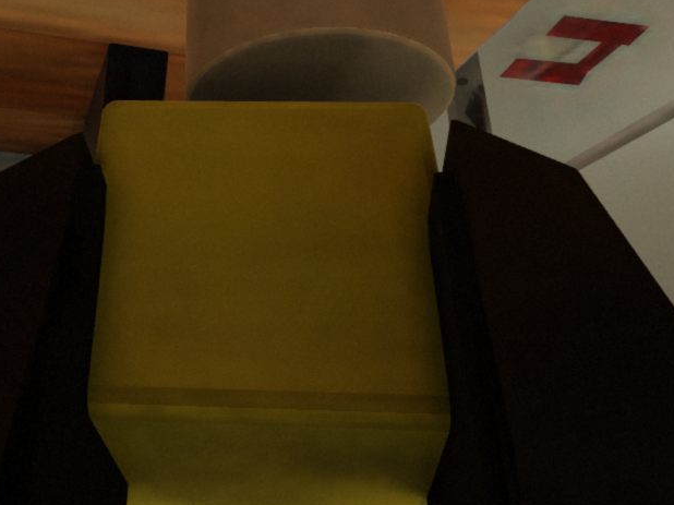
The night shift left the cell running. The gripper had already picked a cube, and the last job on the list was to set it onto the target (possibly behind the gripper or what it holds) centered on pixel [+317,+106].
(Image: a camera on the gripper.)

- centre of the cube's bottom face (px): (258, 190)
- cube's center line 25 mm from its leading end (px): (262, 435)
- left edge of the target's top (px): (184, 112)
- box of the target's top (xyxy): [184, 32, 457, 162]
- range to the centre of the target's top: 8.8 cm
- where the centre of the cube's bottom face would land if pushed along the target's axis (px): (256, 110)

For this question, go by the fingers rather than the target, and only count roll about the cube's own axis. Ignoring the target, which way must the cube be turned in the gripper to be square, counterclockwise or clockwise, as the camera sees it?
It must be turned counterclockwise in the gripper.

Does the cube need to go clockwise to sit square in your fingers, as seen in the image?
No

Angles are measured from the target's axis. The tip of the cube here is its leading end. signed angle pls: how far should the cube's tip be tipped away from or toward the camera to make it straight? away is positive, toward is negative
-12°

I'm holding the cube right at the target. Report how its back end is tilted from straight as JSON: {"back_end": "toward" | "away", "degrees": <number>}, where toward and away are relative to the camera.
{"back_end": "toward", "degrees": 12}

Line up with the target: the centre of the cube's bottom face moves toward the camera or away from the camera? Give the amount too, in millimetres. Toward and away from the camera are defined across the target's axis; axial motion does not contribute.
0 mm
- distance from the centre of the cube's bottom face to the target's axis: 7 mm
